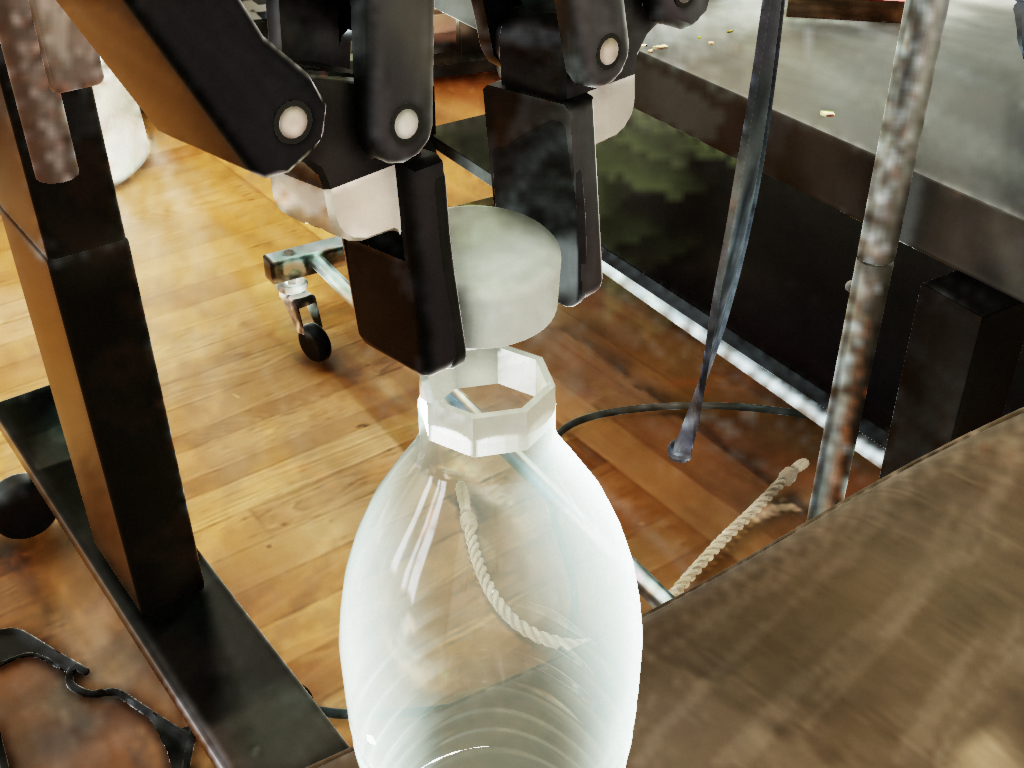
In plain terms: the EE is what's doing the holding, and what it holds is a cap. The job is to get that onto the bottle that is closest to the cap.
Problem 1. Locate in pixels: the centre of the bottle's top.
[486, 378]
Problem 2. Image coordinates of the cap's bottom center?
[475, 301]
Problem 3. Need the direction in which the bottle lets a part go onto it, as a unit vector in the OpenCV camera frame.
[0.01, 0.83, 0.56]
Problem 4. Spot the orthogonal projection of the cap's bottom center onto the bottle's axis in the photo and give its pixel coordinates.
[484, 327]
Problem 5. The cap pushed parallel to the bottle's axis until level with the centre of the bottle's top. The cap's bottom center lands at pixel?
[477, 350]
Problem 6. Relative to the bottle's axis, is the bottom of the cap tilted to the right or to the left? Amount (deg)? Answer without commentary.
Left, 3 degrees
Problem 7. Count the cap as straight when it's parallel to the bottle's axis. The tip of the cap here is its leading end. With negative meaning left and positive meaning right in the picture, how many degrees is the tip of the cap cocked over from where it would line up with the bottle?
-3°
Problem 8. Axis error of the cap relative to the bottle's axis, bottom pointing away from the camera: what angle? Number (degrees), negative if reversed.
4
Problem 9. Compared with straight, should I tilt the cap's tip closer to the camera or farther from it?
Closer to the camera.
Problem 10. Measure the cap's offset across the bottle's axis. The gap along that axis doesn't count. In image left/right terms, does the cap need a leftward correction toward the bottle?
No
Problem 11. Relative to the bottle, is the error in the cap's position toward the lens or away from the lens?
Away from the lens
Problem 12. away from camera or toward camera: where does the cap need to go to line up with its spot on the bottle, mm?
toward camera, 9.4 mm
